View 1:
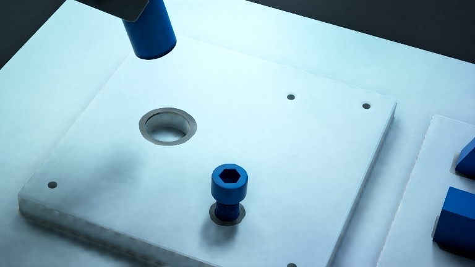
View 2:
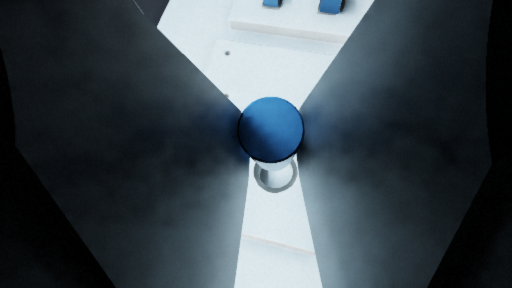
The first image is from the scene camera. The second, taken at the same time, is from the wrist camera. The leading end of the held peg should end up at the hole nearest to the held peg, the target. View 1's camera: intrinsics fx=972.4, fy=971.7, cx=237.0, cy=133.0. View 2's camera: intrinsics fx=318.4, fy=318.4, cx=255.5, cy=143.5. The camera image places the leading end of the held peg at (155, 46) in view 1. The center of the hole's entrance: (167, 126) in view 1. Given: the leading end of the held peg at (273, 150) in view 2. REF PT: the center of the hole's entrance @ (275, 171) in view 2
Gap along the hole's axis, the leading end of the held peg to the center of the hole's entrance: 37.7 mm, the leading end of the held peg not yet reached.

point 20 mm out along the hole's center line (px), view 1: (168, 86)
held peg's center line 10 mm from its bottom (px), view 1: (147, 24)
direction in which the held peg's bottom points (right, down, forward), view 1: [0.23, 0.73, 0.65]
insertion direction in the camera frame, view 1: [-0.06, 0.74, 0.68]
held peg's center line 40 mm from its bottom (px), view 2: (271, 135)
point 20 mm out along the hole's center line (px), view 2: (273, 156)
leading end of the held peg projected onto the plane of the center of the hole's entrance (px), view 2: (276, 180)
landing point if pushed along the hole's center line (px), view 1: (155, 125)
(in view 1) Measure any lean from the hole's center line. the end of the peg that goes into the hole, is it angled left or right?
right
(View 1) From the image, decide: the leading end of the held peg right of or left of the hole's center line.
left
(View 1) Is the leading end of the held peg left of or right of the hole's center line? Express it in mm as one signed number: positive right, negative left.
-4.6
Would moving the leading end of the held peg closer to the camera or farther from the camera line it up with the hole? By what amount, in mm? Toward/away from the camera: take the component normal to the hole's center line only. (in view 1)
closer, 0.4 mm
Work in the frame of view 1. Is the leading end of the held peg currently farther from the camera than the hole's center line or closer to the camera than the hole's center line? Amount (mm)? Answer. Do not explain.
farther, 0.4 mm
